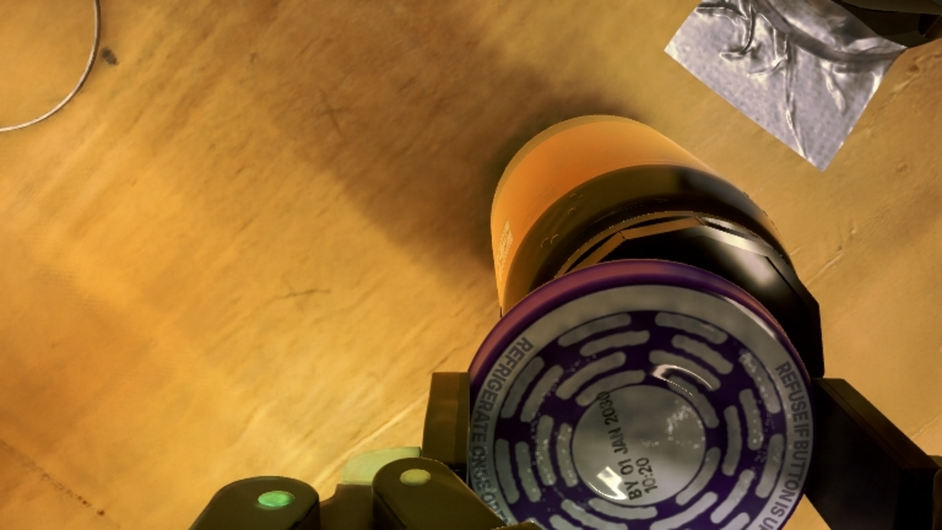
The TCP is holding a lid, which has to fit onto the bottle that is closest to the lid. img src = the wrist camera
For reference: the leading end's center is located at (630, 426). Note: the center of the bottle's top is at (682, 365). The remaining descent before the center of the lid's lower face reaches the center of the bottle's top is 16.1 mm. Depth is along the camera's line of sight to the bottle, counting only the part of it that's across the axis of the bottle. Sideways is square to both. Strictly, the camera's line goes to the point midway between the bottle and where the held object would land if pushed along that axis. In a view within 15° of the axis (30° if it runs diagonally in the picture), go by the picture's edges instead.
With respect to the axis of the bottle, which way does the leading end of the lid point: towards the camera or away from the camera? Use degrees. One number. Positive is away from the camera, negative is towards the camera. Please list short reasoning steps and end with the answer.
Leading end at (630, 426)
10 mm back along its center line: (640, 451)
If it were straight, that would be at (641, 452)
The difference has a component of 1.2 px towards the camera
At about 4.93 px/mm, that's 1.2 / 4.93 = 0.2 mm
Its rear end leans asin(0.2 / 10) = 1° that way, so its leading end points away from the camera
Final answer: +1
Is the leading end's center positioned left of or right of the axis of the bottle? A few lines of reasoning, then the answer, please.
Leading end at (630, 426), bottle at (682, 365)
Gap along the axis ≈ 16.1 mm
Pushed straight on, it lands at (616, 389)
Its miss has a component of 70.7 px left
Scale that way ≈ 4.85 px/mm
Offset = 70.7 / 4.85 = 14.6 mm
Final answer: left
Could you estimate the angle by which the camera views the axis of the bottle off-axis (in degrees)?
28 deg
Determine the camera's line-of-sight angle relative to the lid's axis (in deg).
28 deg
